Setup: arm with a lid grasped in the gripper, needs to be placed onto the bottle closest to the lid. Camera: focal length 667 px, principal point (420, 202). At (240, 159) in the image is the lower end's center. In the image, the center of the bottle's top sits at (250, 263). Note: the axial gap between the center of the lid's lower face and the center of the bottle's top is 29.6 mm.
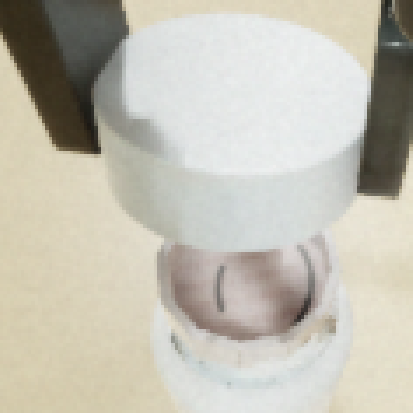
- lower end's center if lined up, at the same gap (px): (246, 192)
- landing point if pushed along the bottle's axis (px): (245, 235)
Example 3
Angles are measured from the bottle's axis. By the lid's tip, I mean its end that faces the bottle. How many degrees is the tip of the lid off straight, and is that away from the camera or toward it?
14.7°, toward the camera
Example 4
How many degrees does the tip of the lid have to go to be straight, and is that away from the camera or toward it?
14.7°, away from the camera
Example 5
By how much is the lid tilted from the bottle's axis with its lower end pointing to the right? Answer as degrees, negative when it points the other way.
-2.4
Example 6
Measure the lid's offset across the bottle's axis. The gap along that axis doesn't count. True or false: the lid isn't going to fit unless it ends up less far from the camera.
True
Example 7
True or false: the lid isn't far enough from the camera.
False
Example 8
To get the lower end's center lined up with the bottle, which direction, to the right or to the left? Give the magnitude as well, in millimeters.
1 mm right
